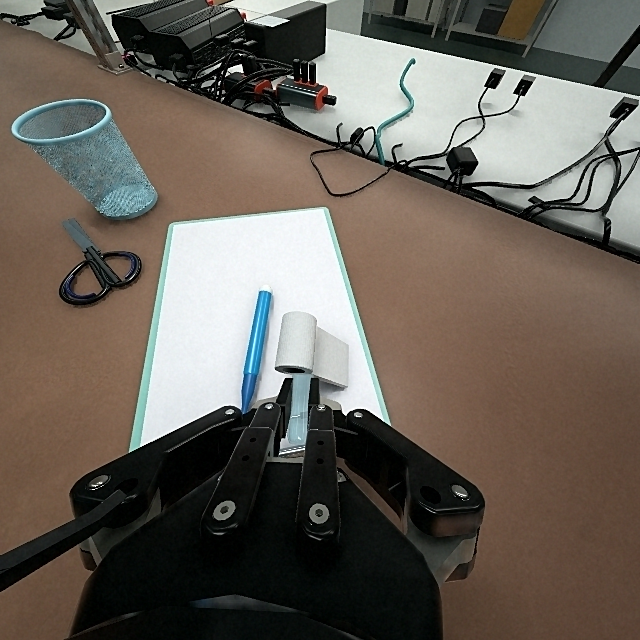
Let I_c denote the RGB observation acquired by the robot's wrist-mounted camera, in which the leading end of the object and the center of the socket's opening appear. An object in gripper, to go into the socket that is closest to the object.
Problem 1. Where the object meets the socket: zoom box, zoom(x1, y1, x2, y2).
zoom(250, 350, 360, 460)
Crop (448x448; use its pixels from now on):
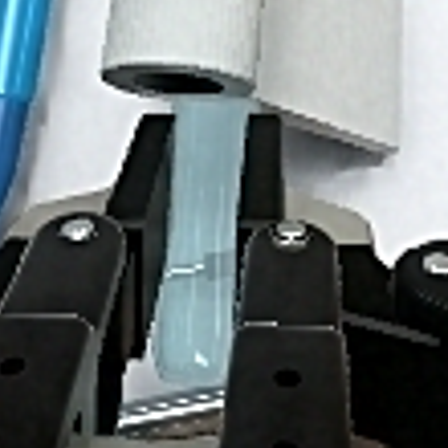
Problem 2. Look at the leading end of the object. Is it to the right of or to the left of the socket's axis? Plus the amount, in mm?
Right, 7.3 mm
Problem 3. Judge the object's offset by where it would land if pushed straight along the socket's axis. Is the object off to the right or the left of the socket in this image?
The right
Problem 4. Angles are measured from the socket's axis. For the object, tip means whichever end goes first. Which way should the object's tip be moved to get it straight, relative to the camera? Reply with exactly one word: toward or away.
away
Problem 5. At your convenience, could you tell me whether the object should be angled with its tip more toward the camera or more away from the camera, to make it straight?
Away
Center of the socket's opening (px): (177, 84)
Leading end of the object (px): (216, 99)
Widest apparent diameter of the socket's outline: 93 px
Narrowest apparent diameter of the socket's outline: 22 px
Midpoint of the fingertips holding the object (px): (211, 166)
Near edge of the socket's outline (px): (178, 72)
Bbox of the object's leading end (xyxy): [173, 94, 260, 103]
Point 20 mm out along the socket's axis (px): (164, 200)
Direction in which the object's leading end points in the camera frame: [0.05, -0.95, 0.32]
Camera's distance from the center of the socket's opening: 17.0 cm
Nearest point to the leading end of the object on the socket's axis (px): (176, 95)
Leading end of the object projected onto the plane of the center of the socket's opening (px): (218, 87)
